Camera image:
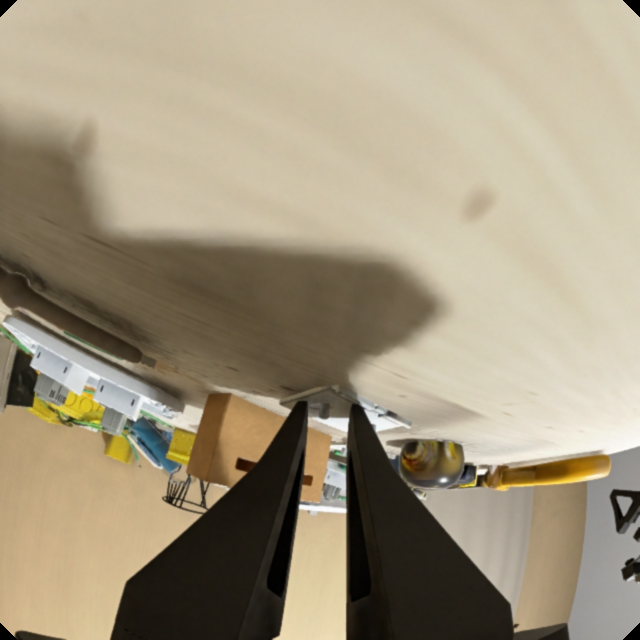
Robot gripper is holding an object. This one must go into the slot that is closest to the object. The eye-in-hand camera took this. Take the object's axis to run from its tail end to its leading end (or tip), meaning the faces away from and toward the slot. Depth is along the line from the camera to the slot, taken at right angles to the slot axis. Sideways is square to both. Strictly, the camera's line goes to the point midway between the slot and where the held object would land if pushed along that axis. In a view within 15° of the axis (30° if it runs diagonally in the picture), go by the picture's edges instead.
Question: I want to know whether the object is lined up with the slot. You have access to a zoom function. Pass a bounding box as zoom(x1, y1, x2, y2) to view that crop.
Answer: zoom(180, 320, 420, 560)
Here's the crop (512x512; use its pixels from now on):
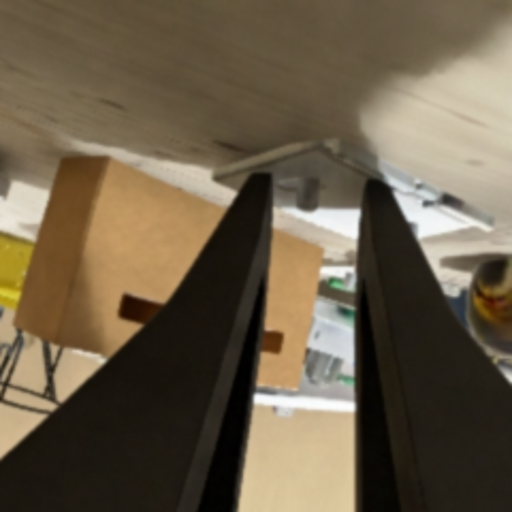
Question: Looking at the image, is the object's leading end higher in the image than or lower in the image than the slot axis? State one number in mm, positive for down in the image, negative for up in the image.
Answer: -24.2
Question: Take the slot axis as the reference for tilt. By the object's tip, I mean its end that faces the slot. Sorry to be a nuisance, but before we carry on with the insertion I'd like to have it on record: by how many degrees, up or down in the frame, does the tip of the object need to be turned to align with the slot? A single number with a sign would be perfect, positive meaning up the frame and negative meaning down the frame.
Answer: +9°
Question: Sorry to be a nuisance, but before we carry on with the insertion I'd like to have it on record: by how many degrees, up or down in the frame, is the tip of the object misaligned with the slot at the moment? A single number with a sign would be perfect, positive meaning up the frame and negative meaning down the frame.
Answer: -9°
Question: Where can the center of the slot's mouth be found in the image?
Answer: (209, 327)
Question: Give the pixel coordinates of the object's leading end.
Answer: (302, 214)
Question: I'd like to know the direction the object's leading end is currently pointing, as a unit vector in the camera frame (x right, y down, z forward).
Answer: [-0.73, 0.37, 0.58]
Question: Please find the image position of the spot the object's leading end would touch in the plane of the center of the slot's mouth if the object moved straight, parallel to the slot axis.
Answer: (196, 213)
